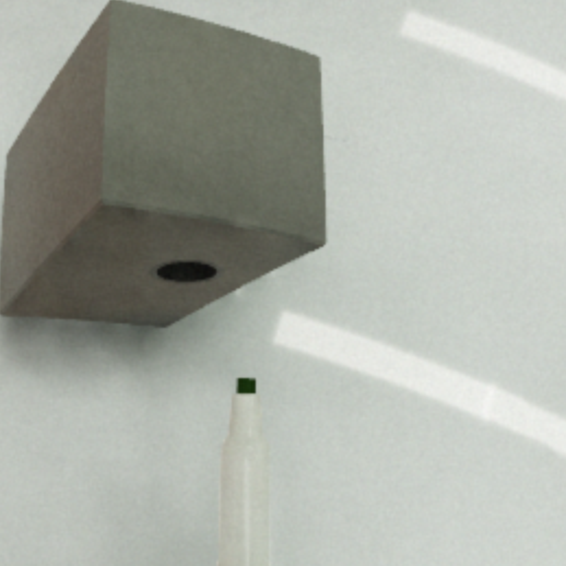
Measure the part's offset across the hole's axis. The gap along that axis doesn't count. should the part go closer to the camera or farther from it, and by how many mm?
farther from the camera, 18 mm

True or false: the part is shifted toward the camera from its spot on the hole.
True

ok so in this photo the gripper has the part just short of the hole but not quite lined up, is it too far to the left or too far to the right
too far to the right

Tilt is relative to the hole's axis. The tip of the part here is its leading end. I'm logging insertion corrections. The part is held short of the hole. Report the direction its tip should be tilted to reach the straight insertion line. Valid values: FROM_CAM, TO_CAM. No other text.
FROM_CAM

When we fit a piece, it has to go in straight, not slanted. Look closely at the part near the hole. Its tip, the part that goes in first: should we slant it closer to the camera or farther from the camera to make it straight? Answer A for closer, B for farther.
B

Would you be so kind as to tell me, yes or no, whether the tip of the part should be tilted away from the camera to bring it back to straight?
Yes
